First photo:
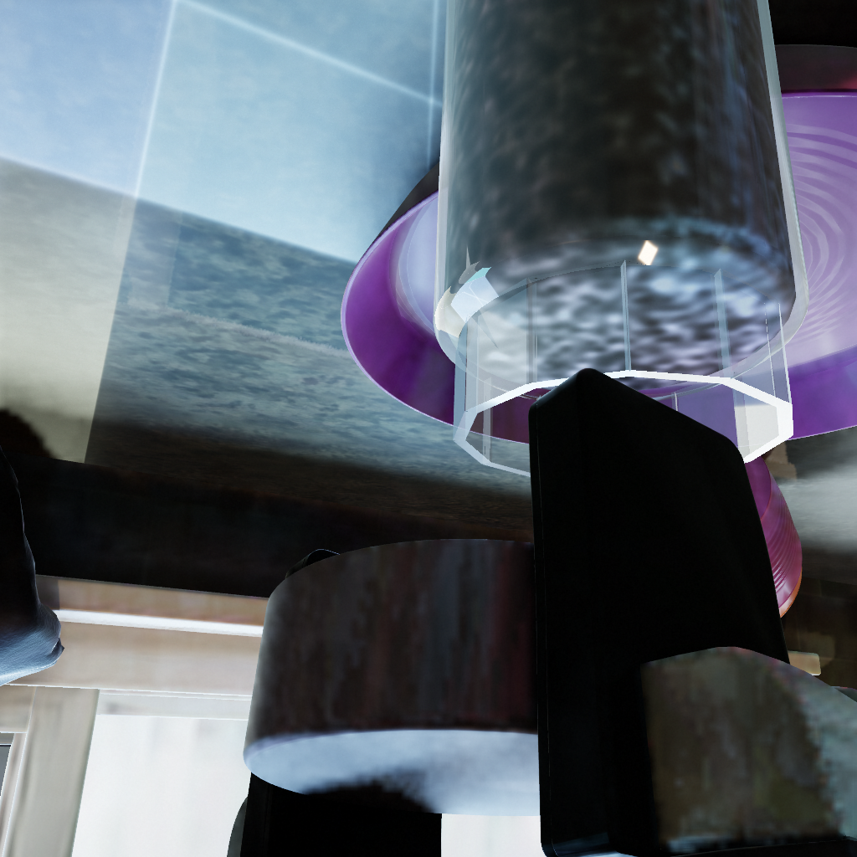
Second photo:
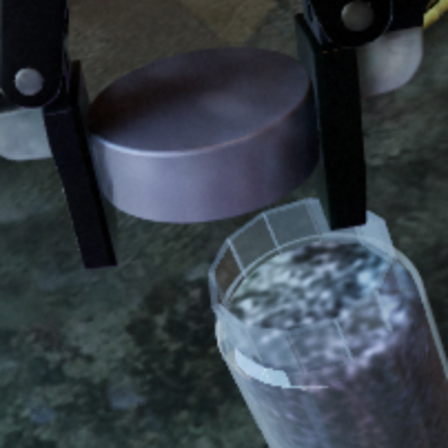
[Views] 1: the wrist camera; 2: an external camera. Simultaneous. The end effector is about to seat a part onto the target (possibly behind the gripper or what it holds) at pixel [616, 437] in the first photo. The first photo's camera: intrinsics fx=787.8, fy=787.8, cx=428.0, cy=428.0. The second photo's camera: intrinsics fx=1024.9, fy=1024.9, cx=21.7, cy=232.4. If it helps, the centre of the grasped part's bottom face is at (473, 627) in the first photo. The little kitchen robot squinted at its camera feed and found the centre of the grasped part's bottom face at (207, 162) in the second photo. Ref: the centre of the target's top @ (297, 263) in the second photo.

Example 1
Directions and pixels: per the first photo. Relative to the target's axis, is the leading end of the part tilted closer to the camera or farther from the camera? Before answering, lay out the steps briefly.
If it were straight, the part would be seen about 84° from end-on
It's seen about 70° from end-on
Its back end leans 84 - 70 = 14° closer to the camera, so its leading end points farther from the camera
Answer: Farther
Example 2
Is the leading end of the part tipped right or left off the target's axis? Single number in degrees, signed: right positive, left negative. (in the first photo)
-2
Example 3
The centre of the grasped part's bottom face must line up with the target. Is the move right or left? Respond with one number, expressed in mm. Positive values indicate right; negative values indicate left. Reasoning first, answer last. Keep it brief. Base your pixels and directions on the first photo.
Leading end at (473, 627), target at (616, 437)
Gap along the axis ≈ 21.3 mm
Pushed straight on, it lands at (477, 435)
Its miss has a component of 139.2 px left
Scale that way ≈ 8.96 px/mm
Offset = 139.2 / 8.96 = 15.5 mm
Answer: +15.5
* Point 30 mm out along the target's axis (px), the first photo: (629, 723)
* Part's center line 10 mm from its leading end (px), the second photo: (200, 118)
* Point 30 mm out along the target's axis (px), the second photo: (250, 150)
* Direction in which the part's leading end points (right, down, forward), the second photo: [0.24, 0.82, 0.51]
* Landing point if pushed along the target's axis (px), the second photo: (241, 237)
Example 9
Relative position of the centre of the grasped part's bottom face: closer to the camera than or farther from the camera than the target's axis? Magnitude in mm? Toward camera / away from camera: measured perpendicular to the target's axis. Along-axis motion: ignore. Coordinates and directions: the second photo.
13.3 mm farther
